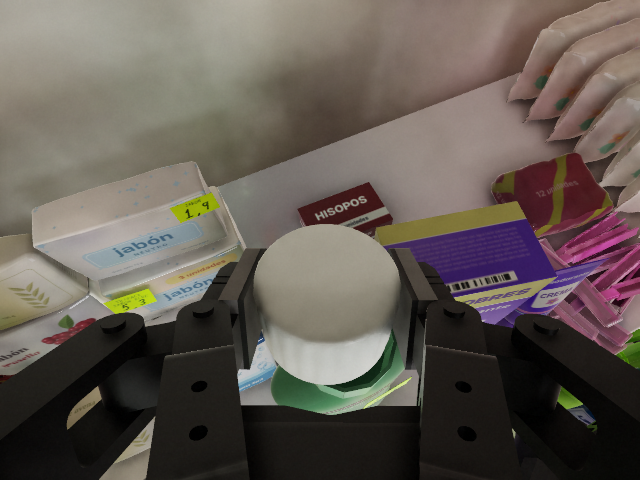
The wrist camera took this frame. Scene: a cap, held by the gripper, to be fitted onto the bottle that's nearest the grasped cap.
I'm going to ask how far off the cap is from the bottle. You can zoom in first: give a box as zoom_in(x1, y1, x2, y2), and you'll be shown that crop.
zoom_in(200, 210, 410, 420)
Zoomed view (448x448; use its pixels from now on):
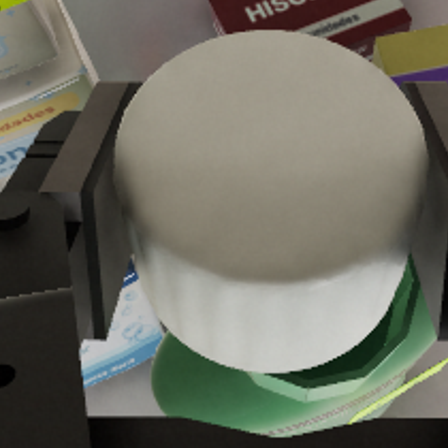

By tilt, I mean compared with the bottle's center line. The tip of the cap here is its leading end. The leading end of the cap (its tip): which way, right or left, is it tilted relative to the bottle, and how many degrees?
Left, 2°

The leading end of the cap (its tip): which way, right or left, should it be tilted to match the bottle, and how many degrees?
Right, 2°

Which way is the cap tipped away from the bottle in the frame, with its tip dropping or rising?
dropping

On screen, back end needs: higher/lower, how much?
Lower, 9°

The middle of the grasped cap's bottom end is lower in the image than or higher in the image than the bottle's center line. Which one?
higher

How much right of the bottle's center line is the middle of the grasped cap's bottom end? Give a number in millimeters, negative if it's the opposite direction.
-7.2

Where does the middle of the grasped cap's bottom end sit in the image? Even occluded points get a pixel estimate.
(269, 245)

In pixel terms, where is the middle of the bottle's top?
(312, 274)

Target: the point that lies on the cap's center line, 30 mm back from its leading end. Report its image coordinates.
(272, 154)

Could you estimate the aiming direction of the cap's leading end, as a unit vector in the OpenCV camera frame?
[0.00, 0.59, 0.81]

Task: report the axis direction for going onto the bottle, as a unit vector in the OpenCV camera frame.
[0.04, 0.45, 0.89]

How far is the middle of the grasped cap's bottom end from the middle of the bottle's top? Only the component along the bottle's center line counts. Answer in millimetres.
Unclear when looking along the axis: probably 5 to 21 mm. A side view would settle it.

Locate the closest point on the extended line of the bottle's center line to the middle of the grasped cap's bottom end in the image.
(313, 261)

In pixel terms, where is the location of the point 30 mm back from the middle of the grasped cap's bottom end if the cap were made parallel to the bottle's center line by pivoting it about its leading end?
(264, 188)

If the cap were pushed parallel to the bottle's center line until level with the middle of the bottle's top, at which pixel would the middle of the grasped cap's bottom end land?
(270, 259)
